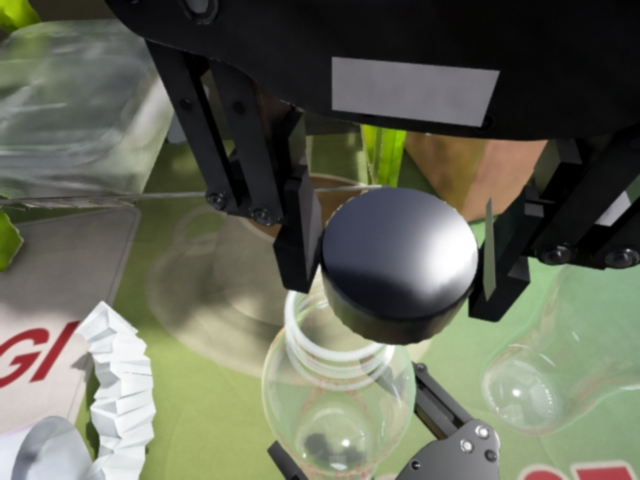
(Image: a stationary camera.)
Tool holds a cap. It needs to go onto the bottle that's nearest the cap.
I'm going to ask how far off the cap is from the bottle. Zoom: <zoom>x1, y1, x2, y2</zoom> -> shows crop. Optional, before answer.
<zoom>130, 100, 450, 420</zoom>
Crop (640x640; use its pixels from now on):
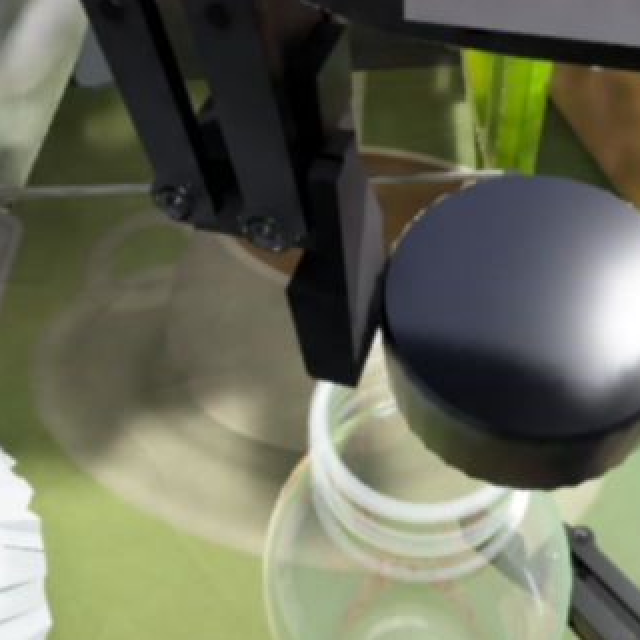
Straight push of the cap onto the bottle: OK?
No. Tilt the cap's upper end 7° farther from the camera, pivoting on its lower end. Move the cap 13.7 mm left and 8.2 mm closer to the camera. Then guide it straight on.
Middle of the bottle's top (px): (421, 407)
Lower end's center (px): (522, 354)
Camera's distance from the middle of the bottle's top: 10.8 cm
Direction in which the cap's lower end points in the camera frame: [0.07, 0.54, 0.84]
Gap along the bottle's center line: 5.3 mm
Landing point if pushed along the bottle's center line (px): (518, 374)
